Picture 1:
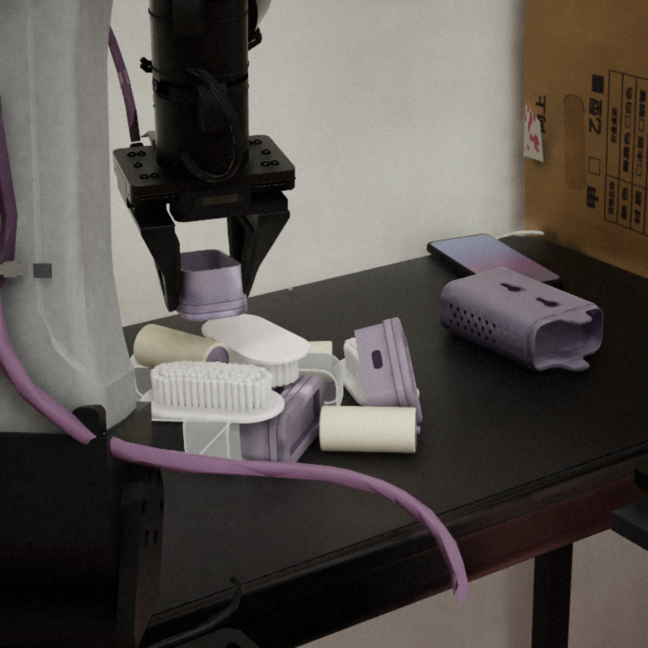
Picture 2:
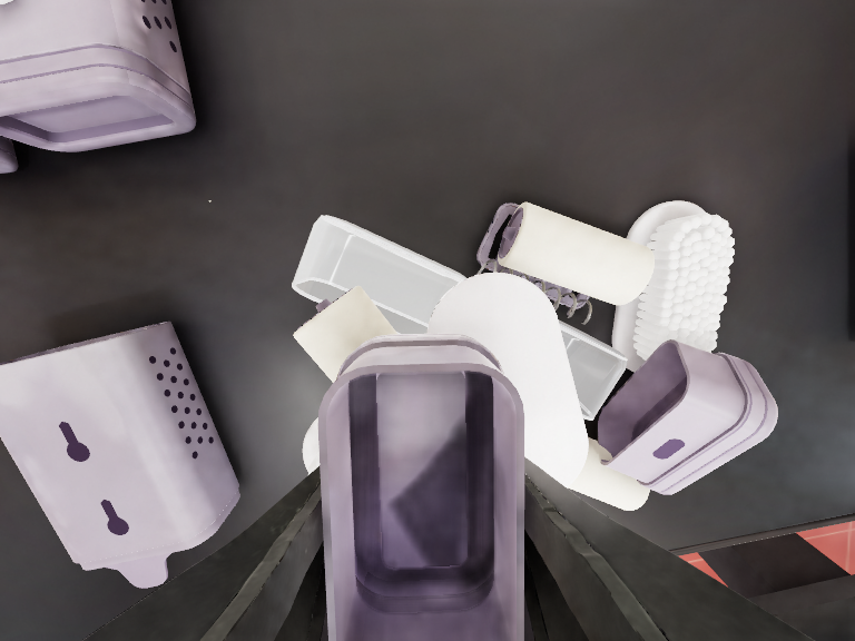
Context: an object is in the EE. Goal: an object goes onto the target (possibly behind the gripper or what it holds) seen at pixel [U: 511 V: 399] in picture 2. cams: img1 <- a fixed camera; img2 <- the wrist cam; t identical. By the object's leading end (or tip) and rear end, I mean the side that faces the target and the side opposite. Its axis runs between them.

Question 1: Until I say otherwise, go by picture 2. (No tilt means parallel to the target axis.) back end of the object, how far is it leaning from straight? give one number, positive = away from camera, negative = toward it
-8°
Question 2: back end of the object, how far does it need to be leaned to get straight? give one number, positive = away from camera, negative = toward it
+8°
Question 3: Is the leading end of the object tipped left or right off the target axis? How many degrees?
3 degrees left
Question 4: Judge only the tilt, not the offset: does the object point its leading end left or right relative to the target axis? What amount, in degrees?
3 degrees left
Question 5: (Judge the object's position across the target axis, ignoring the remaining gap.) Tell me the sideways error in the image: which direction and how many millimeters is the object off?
Left, 33.0 mm
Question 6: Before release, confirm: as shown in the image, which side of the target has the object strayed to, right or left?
Left
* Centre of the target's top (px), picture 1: [254, 335]
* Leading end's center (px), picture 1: [206, 307]
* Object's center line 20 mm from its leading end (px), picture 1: [203, 278]
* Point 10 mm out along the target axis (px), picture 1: [253, 321]
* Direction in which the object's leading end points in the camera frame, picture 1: [0.07, 0.97, 0.24]
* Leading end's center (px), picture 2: [422, 460]
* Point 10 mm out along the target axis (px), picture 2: [519, 412]
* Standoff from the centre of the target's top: 27.0 mm
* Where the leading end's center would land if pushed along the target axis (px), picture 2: [422, 413]
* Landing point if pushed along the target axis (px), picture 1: [209, 345]
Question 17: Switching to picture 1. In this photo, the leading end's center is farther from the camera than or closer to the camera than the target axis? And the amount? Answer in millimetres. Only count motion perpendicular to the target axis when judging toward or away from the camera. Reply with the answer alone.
12.6 mm closer
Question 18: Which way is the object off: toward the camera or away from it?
Toward the camera, 12.6 mm.
